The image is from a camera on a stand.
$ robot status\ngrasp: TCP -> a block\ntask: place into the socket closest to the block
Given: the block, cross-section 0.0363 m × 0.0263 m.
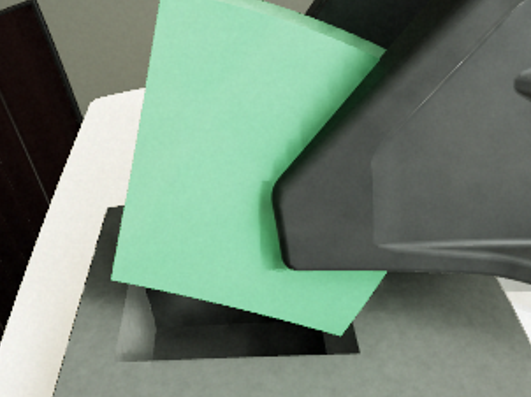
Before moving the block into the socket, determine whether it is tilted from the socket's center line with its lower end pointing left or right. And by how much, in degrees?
23° left
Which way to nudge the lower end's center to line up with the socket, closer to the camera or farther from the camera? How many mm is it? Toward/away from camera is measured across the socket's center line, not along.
0.3 mm closer
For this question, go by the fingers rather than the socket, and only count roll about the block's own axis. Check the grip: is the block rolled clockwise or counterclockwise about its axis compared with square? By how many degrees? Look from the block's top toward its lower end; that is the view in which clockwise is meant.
0°
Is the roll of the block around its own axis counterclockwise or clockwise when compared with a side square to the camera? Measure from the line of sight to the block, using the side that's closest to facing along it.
Counterclockwise
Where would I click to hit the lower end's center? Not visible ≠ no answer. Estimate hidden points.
x=230, y=251
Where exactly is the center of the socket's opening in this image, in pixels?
x=233, y=292
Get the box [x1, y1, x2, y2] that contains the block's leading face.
[110, 187, 341, 336]
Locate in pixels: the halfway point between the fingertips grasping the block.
x=264, y=175
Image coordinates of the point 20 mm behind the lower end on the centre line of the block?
x=270, y=145
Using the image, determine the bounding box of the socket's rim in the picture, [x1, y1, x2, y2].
[113, 238, 360, 362]
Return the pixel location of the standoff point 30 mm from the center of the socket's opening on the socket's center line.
x=210, y=132
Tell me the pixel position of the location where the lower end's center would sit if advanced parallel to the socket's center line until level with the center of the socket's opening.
x=234, y=291
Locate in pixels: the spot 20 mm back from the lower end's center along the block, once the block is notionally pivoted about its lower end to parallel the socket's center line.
x=212, y=139
